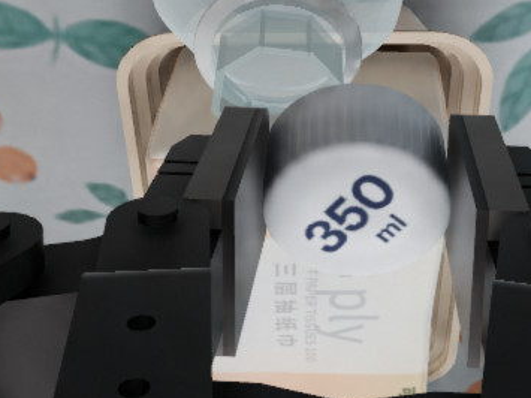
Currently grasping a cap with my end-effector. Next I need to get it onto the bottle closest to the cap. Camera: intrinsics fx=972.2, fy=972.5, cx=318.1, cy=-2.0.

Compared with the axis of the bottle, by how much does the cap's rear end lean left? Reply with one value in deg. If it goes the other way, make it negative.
1.2
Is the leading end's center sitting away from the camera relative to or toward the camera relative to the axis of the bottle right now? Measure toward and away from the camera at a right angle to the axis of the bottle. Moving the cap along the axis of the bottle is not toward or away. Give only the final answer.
Toward
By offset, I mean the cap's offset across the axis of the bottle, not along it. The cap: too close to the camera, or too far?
Too close
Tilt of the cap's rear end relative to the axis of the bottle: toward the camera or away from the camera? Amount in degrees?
0.2° toward
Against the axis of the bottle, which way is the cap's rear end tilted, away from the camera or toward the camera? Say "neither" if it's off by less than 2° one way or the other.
neither
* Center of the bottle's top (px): [277, 99]
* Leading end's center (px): [355, 151]
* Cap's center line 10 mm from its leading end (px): [356, 195]
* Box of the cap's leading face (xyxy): [266, 82, 443, 213]
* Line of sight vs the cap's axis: 43.2°
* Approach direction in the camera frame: [-0.02, -0.57, 0.82]
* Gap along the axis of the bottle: 15 mm
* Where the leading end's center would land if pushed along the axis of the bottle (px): [351, 93]
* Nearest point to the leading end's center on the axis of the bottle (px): [275, 157]
